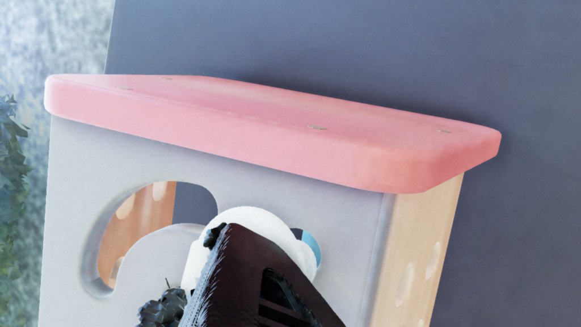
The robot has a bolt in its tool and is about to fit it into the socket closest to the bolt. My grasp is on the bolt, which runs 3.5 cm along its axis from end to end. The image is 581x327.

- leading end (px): (298, 264)
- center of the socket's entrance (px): (295, 254)
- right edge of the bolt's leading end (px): (319, 267)
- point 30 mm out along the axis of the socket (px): (249, 289)
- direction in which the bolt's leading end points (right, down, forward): [0.54, 0.06, 0.84]
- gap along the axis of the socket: 5.8 mm
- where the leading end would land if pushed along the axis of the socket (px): (305, 258)
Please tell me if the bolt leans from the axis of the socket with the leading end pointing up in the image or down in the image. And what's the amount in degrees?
10° down
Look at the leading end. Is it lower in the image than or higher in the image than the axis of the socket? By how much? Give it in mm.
0.8 mm lower
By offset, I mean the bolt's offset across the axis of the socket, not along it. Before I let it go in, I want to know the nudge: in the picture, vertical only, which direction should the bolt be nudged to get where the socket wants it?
Up
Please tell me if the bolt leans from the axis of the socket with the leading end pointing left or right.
right
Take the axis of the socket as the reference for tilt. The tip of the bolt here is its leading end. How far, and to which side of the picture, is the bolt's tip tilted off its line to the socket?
11° to the right
